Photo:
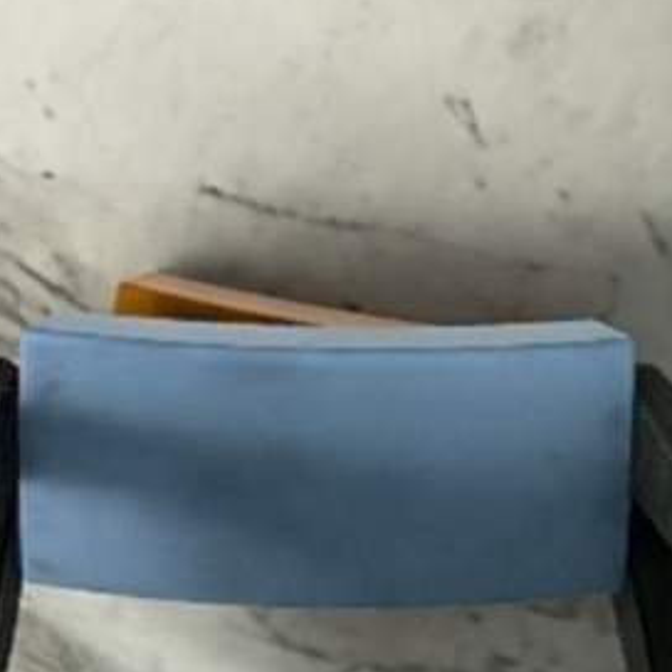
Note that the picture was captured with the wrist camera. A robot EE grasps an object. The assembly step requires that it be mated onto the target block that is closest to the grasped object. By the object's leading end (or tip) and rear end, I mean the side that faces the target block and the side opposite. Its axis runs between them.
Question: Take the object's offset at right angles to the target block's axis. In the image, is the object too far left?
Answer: Yes

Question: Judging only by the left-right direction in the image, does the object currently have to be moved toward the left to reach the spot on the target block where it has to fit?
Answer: No

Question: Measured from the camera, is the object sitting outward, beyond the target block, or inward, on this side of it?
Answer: Inward

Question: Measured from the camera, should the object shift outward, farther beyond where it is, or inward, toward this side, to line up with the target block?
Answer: Outward

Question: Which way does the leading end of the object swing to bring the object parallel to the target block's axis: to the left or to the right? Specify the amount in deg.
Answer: Right, 4°

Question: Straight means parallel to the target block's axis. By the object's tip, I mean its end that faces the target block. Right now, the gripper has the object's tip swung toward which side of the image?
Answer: Left

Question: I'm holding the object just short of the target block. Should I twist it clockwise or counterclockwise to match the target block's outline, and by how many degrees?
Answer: Clockwise, 9 degrees.

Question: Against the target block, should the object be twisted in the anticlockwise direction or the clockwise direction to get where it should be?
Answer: clockwise

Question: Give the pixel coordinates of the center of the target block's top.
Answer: [332, 441]

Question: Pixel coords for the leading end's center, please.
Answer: [325, 446]

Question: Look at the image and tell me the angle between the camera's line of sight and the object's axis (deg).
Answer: 16°

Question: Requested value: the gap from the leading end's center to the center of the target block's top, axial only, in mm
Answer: 7.8 mm

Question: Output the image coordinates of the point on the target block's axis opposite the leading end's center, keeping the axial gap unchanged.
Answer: [328, 460]

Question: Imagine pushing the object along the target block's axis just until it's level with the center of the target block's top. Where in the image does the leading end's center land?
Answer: [329, 428]
